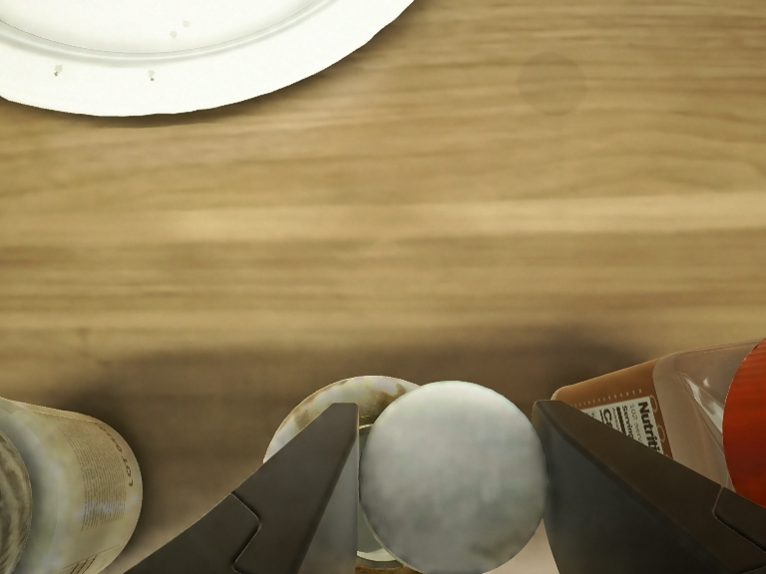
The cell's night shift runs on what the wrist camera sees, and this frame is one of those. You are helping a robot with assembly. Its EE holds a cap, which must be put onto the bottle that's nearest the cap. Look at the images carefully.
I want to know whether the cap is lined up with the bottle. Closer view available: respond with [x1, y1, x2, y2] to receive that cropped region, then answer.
[210, 124, 660, 574]
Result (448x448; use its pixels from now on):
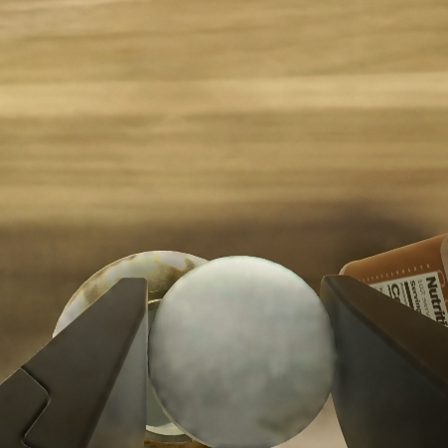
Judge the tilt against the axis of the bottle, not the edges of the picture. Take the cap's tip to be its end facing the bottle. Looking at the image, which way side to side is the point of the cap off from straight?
Right
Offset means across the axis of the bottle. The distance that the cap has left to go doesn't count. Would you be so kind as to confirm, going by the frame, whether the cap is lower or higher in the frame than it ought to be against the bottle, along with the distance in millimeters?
Higher, 2 mm
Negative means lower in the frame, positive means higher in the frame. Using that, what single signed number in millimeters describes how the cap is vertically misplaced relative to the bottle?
+2 mm
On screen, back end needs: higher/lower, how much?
Lower, 5°
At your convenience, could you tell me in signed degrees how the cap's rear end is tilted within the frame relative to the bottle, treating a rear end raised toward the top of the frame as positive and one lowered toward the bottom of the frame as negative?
+5°
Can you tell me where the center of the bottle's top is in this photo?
(172, 369)
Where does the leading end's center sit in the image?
(235, 354)
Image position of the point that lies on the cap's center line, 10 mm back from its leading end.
(241, 350)
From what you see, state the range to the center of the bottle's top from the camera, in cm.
11.6 cm
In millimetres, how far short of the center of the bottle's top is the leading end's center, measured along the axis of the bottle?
Unclear from nearly end-on: roughly 0 to 6 mm. A look from the side would settle it.
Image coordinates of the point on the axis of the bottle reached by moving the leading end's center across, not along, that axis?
(174, 370)
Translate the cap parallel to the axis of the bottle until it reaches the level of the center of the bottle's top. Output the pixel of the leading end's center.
(231, 354)
